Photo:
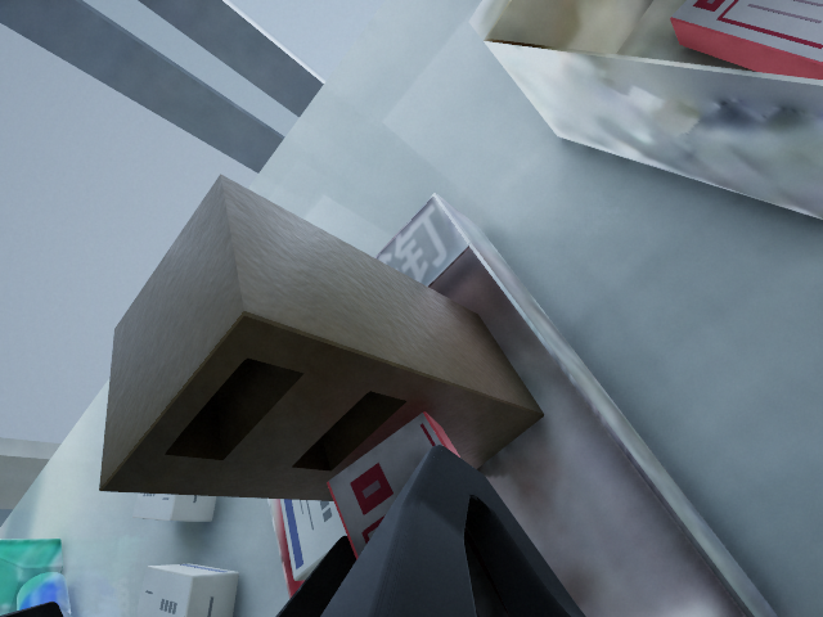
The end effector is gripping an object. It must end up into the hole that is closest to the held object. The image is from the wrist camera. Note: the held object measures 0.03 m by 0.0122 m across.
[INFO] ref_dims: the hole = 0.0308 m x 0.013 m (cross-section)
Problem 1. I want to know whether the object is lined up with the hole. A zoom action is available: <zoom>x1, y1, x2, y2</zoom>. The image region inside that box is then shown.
<zoom>210, 270, 510, 570</zoom>
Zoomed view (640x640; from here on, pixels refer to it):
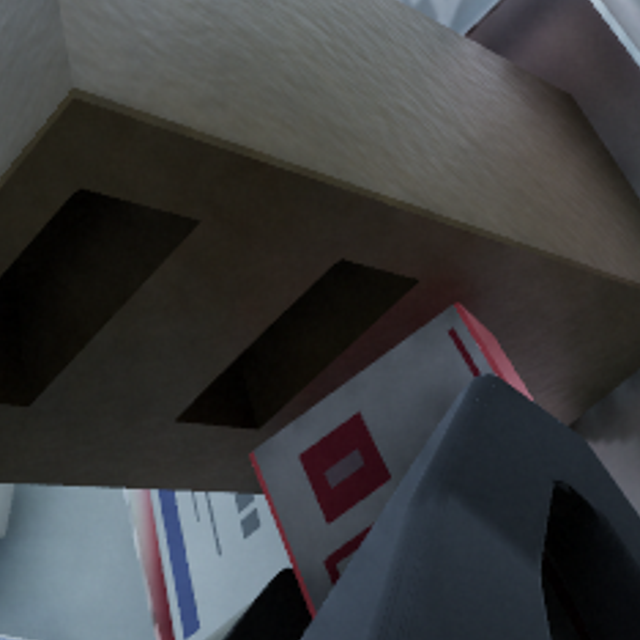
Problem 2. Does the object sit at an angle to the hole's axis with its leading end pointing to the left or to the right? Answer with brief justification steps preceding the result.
Leading end at (374, 390)
10 mm back along its center line: (411, 463)
If it were straight, that would be at (402, 468)
The difference has a component of 9.9 px to the right
At about 8.92 px/mm, that's 9.9 / 8.92 = 1.1 mm
Its rear end leans asin(1.1 / 10) = 6° that way, so its leading end points to the left
=> Left
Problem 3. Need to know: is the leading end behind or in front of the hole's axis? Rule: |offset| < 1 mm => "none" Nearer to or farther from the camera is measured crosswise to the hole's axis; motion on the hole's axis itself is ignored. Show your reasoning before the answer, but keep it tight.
Leading end at (374, 390), hole at (295, 351)
Gap along the axis ≈ 4.2 mm
Pushed straight in, it lands at (363, 360)
Its miss has a component of 32.9 px away from the viewer
Scale that way ≈ 4.18 px/mm
Offset = 32.9 / 4.18 = 7.9 mm
=> Behind
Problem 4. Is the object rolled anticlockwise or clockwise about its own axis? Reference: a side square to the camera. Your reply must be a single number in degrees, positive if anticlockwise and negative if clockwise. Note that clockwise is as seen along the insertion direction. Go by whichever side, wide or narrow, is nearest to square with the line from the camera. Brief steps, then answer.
Across its leading end, its midline runs from (273, 464) to (475, 317)
Square to the camera, that would run from (260, 455) to (482, 329)
So it's rolled about 15° anticlockwise
=> 15
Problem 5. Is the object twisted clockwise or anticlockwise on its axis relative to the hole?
Clockwise
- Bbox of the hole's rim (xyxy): [171, 258, 420, 429]
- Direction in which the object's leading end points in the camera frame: [-0.45, -0.63, 0.63]
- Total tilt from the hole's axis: 6 degrees
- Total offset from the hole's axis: 10.7 mm
